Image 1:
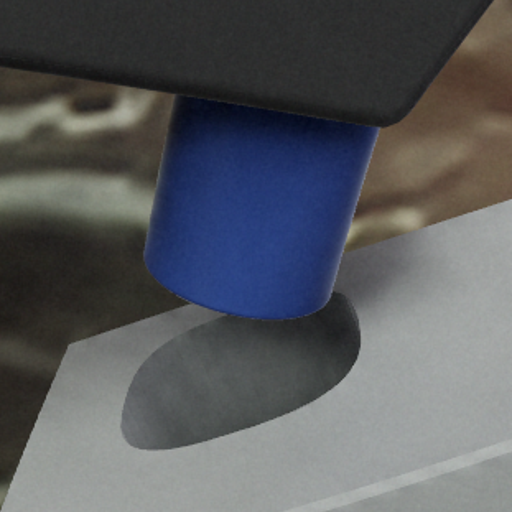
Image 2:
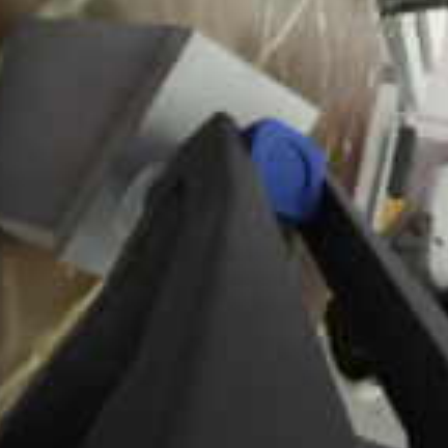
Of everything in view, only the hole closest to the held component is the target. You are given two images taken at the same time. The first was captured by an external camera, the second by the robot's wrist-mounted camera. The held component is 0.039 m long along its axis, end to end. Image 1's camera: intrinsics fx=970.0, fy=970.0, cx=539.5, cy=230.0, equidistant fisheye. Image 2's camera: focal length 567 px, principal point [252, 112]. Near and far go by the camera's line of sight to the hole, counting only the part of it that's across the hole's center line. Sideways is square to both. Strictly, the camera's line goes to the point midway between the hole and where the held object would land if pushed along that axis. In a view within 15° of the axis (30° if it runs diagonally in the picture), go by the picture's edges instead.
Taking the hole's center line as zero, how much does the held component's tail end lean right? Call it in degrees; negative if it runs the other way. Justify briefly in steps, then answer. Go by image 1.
Leading end at [237, 273]
10 mm back along its center line: [263, 159]
If it were straight, that would be at [193, 162]
The difference has a component of 65.8 px right
At about 12.66 px/mm, that's 65.8 / 12.66 = 5.2 mm
Its tail end leans asin(5.2 / 10) = 31° that way, so its leading end points left
Final answer: 31
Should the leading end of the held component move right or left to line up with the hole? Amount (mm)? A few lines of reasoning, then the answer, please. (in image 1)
Leading end at [237, 273], hole at [239, 363]
Gap along the axis ≈ 7.2 mm
Pushed straight in, it lands at [268, 347]
Its miss has a component of 33.1 px right
Scale that way ≈ 11.73 px/mm
Offset = 33.1 / 11.73 = 2.8 mm
Final answer: 2.8 mm left
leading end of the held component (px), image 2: [175, 208]
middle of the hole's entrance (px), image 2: [167, 210]
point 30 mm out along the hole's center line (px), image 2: [203, 265]
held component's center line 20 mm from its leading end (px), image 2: [225, 190]
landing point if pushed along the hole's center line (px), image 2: [168, 198]
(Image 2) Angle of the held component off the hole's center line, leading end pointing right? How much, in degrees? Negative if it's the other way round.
-18
